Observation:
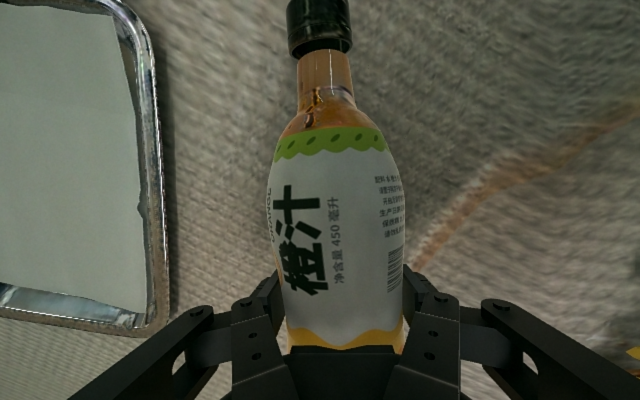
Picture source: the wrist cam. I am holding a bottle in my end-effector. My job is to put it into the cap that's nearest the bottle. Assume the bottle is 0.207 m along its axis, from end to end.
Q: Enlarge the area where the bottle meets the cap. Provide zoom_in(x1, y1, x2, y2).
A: zoom_in(180, 0, 460, 280)
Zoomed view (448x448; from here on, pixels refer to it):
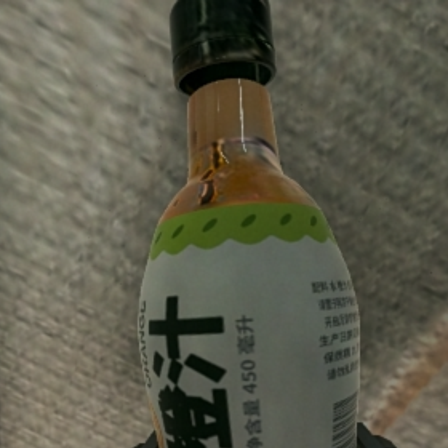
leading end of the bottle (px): [228, 103]
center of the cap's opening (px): [225, 81]
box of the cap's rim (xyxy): [179, 61, 271, 98]
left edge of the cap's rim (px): [179, 88]
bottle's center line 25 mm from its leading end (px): [235, 184]
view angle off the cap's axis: 71.7 degrees
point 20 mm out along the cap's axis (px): [231, 152]
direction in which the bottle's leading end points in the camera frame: [-0.09, -0.99, -0.06]
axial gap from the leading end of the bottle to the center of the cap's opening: 5.6 mm
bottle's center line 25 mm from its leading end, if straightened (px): [236, 187]
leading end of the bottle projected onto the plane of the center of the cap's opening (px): [226, 83]
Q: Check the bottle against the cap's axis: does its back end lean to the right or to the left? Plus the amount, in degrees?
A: 0.4 degrees left
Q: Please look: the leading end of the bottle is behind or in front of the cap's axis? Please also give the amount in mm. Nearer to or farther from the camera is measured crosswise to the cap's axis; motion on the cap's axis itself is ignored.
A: 1.8 mm behind
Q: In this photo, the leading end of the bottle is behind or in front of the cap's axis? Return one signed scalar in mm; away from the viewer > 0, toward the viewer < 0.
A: 1.8
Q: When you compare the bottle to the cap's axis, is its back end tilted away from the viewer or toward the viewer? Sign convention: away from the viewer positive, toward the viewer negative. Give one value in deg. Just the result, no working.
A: -11.6
